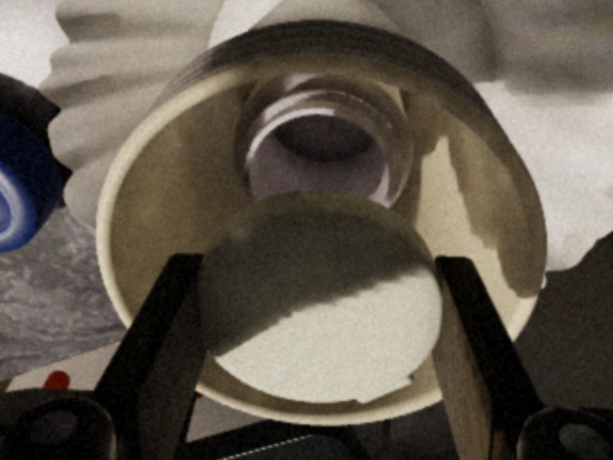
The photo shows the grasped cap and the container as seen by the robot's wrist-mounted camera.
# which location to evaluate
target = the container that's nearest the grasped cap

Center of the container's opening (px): (314, 271)
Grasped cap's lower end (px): (316, 289)
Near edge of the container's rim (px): (319, 71)
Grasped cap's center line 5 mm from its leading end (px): (316, 308)
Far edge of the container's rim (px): (310, 416)
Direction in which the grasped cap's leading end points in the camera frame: [0.06, -0.48, 0.88]
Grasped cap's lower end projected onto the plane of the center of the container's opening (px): (317, 270)

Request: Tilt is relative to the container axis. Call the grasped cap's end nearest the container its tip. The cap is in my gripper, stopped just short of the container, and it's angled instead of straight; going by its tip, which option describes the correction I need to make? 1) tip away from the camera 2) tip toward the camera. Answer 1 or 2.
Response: 1

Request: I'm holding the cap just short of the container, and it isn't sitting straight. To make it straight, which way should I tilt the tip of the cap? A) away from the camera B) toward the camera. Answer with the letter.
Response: A
